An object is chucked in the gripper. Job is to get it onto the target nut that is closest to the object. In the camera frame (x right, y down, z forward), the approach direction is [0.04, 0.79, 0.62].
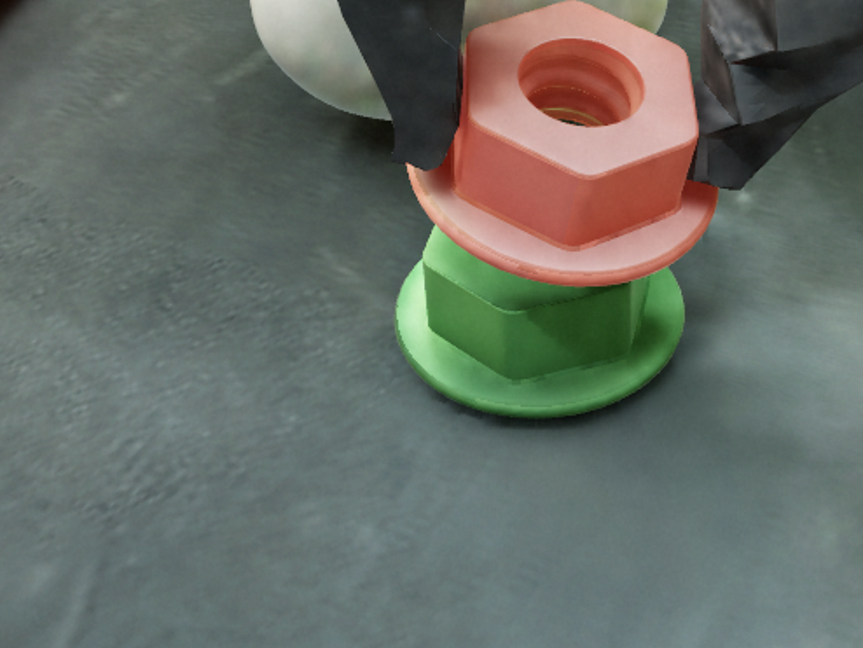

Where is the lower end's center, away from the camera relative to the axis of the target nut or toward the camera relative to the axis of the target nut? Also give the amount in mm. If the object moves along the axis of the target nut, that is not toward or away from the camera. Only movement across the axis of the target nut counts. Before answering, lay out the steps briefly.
Lower end at (561, 168), target nut at (535, 232)
Gap along the axis ≈ 9.3 mm
Pushed straight on, it lands at (563, 234)
Its miss has a component of 3.2 px toward the camera
Scale that way ≈ 5.58 px/mm
Offset = 3.2 / 5.58 = 0.6 mm
=> toward, 0.6 mm
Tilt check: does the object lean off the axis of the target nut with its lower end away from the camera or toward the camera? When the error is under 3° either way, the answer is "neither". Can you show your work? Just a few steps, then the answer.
Lower end at (561, 168)
10 mm back along its center line: (576, 103)
If it were straight, that would be at (560, 93)
The difference has a component of 8.8 px toward the camera
At about 5.36 px/mm, that's 8.8 / 5.36 = 1.6 mm
Its top leans asin(1.6 / 10) = 9° that way, so its lower end points away from the camera
=> away
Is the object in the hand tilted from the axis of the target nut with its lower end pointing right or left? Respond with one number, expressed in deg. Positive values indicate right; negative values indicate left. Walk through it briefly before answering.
Lower end at (561, 168)
10 mm back along its center line: (576, 103)
If it were straight, that would be at (560, 93)
The difference has a component of 16.1 px right
At about 9.53 px/mm, that's 16.1 / 9.53 = 1.7 mm
Its top leans asin(1.7 / 10) = 10° that way, so its lower end points left
=> -10
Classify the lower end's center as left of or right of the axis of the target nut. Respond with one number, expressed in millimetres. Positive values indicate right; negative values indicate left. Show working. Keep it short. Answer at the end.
Lower end at (561, 168), target nut at (535, 232)
Gap along the axis ≈ 9.3 mm
Pushed straight on, it lands at (563, 234)
Its miss has a component of 27.4 px right
Scale that way ≈ 8.8 px/mm
Offset = 27.4 / 8.8 = 3.1 mm
=> 3.1
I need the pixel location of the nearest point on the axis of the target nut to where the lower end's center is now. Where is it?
(533, 166)
